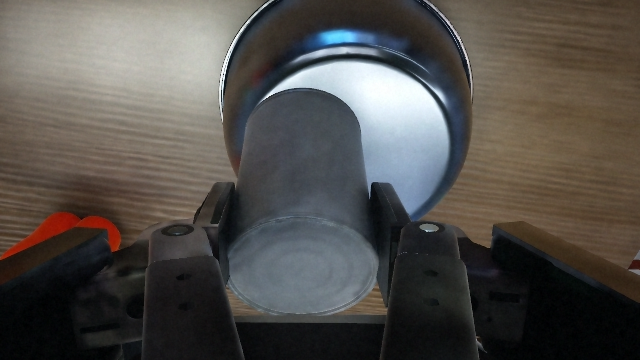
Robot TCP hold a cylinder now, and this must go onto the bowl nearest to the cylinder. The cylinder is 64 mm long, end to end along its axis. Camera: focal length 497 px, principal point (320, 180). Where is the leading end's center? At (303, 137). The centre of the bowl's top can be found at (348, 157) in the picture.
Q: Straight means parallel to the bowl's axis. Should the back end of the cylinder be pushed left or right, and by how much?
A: Left, 2°

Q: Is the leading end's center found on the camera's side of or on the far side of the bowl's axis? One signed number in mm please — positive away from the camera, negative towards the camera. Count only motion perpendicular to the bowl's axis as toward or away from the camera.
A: -12

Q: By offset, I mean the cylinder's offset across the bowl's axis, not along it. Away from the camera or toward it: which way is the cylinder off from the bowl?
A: toward

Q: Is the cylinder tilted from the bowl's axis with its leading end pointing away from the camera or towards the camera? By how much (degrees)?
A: 8° towards

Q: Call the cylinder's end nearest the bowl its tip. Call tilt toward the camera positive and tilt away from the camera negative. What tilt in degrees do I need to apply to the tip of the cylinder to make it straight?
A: -8°

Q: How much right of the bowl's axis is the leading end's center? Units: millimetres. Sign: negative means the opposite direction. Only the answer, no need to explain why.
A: -17

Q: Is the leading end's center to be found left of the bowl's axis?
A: yes
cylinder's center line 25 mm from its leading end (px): (302, 181)
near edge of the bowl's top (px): (352, 52)
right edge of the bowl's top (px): (456, 159)
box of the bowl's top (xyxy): [240, 53, 456, 240]
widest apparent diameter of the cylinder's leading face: 116 px
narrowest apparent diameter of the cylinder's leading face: 95 px
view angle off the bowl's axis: 30°
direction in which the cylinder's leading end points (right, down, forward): [-0.02, -0.65, 0.76]
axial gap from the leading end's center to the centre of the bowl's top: 6 mm
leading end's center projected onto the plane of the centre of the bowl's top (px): (303, 130)
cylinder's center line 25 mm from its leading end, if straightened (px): (299, 173)
